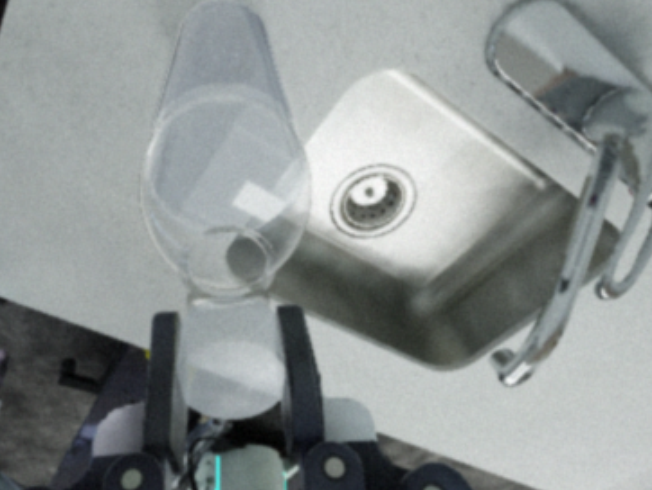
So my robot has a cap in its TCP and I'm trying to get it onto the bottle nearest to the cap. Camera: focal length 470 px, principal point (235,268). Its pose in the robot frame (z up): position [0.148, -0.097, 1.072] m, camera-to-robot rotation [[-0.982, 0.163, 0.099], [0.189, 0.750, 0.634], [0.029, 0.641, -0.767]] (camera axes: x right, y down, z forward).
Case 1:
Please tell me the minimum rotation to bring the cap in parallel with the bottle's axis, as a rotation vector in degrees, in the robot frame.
[-7, 2, 0]
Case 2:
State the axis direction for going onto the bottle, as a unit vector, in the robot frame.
[0.00, 0.00, -1.00]
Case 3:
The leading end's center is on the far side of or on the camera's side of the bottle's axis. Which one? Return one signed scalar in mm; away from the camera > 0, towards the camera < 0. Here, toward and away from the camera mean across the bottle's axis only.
0.3
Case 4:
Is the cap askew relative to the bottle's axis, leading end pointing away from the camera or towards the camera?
away
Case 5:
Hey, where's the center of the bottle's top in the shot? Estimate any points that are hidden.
(227,269)
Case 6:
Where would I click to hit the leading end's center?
(230,336)
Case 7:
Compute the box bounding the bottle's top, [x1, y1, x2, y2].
[178, 229, 276, 304]
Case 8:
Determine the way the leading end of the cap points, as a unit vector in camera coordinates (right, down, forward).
[-0.03, -0.54, 0.84]
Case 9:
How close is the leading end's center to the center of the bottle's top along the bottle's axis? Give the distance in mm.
29.8 mm
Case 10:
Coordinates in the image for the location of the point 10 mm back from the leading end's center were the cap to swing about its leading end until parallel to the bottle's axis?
(231,364)
